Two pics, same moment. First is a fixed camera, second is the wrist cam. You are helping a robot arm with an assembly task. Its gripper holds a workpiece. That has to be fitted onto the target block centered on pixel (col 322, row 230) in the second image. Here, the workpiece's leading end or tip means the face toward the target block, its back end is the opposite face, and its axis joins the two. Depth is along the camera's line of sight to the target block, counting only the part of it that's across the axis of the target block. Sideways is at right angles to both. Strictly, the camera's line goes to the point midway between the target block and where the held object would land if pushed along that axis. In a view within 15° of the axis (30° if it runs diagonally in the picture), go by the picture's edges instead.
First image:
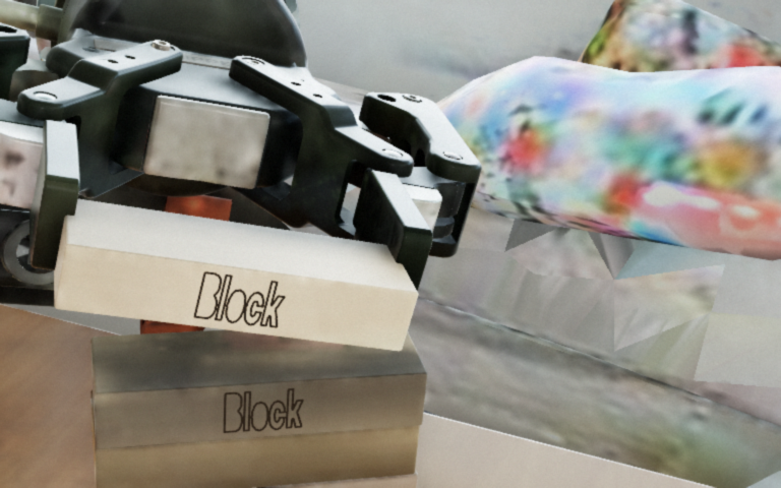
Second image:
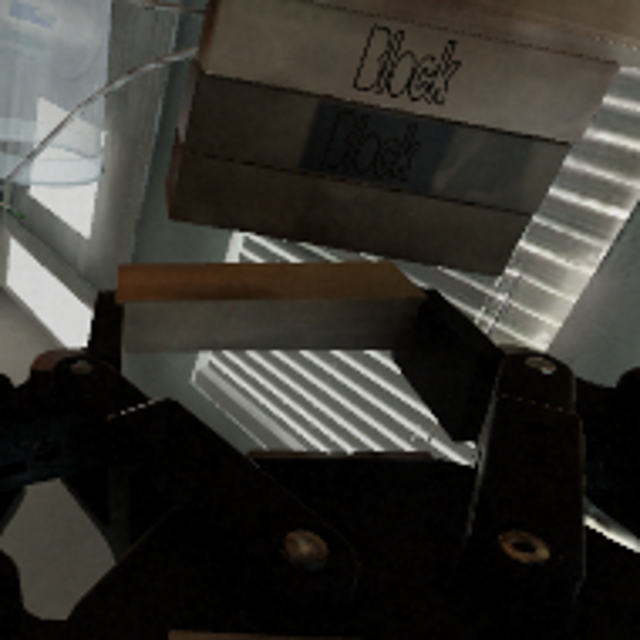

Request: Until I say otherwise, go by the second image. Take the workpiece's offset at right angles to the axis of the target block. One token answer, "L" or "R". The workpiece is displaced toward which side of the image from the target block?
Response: L

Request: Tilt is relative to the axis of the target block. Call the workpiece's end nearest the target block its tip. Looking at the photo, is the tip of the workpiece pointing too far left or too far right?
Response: It's pointing too far left.

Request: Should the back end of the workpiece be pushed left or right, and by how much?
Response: Left, 11°

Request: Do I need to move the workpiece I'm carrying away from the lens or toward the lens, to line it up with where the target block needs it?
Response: I need to move it toward the lens.

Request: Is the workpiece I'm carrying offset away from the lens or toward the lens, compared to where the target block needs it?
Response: It's offset away from the lens.

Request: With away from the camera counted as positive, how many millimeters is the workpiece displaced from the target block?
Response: 4 mm
